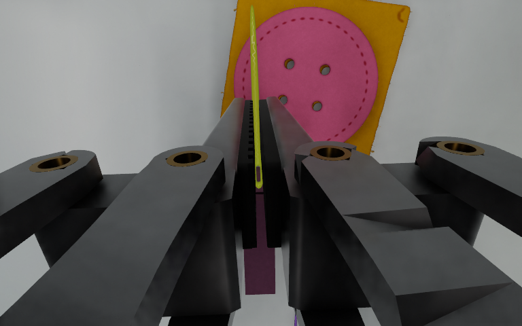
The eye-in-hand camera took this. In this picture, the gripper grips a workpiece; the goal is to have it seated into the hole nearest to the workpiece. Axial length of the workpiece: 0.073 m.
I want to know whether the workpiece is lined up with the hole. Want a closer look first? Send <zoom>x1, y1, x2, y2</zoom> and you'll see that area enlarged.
<zoom>220, 120, 320, 220</zoom>
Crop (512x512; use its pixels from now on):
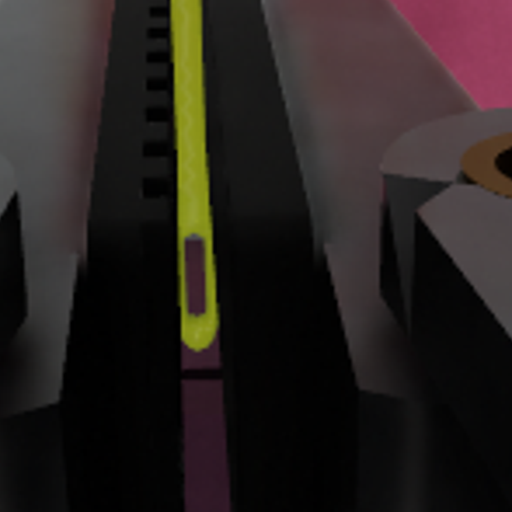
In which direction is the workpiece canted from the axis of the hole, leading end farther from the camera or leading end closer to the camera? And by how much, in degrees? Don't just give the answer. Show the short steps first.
If it were straight, the workpiece would be seen about 72° from end-on
It's seen about 56° from end-on
Its tail end leans 72 - 56 = 16° closer to the camera, so its leading end points farther from the camera
=> farther, 16°
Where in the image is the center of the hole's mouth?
[206, 374]
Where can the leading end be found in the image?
[198, 347]
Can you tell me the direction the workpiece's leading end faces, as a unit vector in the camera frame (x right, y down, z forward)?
[0.03, 0.88, 0.48]
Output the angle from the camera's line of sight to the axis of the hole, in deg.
71°
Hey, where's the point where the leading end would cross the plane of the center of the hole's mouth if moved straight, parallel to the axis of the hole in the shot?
[198, 370]
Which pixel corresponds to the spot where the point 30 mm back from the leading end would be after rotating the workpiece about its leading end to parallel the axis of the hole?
[189, 9]
